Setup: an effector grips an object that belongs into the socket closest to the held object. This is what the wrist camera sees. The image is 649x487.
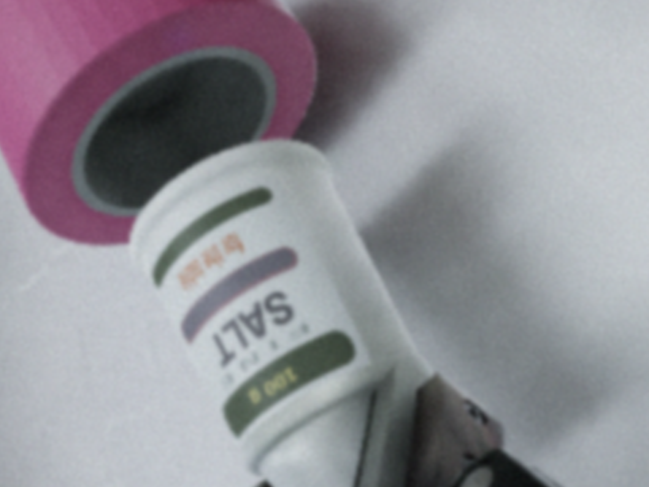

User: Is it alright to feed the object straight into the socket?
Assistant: No. Tilt the object's rear end 6° to the right, pivoting on its leading end. Shift the object 0.7 mm away from the viewer. Then slide it straight in.
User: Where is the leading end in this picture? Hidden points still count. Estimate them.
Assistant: (229, 209)
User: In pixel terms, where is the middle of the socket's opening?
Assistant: (178, 137)
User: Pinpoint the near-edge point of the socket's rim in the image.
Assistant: (141, 82)
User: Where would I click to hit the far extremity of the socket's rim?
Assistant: (208, 182)
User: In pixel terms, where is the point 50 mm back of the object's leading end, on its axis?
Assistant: (340, 419)
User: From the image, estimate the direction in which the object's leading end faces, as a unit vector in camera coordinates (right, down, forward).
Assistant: [-0.43, -0.70, 0.57]
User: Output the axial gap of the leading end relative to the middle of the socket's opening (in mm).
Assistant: 22.7 mm
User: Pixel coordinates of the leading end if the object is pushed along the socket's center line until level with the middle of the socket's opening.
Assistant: (178, 134)
